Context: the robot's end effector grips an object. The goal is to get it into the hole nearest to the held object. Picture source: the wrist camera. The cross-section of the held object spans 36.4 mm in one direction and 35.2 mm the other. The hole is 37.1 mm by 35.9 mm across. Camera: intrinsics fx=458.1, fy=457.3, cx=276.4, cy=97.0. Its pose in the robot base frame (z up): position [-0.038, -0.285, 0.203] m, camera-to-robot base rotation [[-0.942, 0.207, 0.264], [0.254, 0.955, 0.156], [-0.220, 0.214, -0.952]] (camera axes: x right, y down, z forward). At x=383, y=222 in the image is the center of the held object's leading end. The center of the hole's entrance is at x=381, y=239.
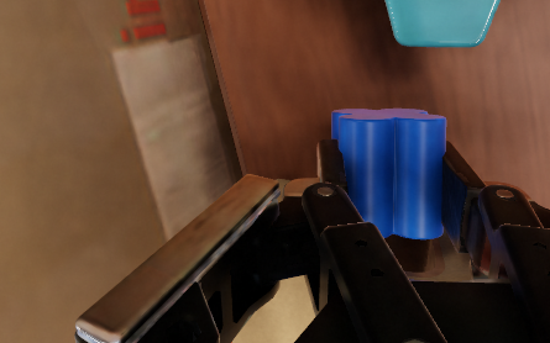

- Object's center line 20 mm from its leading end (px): x=384, y=168
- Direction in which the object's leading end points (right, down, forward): [0.00, 1.00, 0.07]
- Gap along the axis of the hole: 0.0080 m
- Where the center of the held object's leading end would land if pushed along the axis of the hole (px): x=381, y=242
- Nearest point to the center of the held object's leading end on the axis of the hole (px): x=384, y=220
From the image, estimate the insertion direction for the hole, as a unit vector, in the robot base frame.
[0.31, 0.95, 0.00]
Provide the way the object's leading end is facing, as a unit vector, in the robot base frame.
[0.23, 0.96, 0.14]
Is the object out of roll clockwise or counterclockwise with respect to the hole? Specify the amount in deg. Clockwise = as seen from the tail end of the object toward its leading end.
13.8° counterclockwise
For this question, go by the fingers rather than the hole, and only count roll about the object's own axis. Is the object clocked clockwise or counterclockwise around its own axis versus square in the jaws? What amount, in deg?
5.3° counterclockwise
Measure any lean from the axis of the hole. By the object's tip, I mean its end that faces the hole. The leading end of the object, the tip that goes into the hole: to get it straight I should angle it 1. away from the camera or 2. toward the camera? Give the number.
1
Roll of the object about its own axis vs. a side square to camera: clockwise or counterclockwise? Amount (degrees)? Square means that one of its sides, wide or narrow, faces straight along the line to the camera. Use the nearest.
16.0° counterclockwise
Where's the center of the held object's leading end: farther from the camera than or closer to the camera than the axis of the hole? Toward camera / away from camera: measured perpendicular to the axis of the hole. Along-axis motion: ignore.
Closer
